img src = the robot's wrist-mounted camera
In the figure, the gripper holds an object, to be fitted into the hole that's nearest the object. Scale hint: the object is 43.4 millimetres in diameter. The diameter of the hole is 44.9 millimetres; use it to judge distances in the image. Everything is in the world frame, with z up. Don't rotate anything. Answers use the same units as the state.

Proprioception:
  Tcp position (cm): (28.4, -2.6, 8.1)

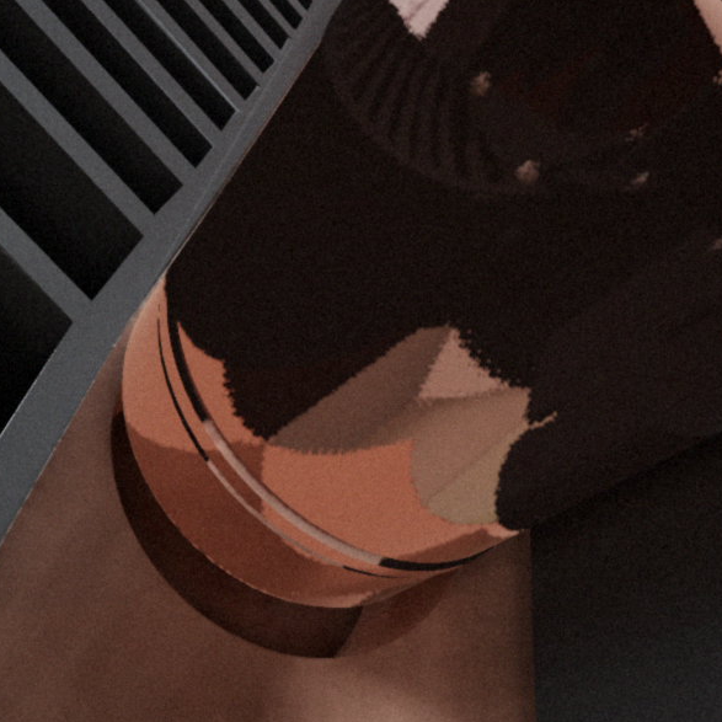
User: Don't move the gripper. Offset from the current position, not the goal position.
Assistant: (0.0, 0.0, 0.0)
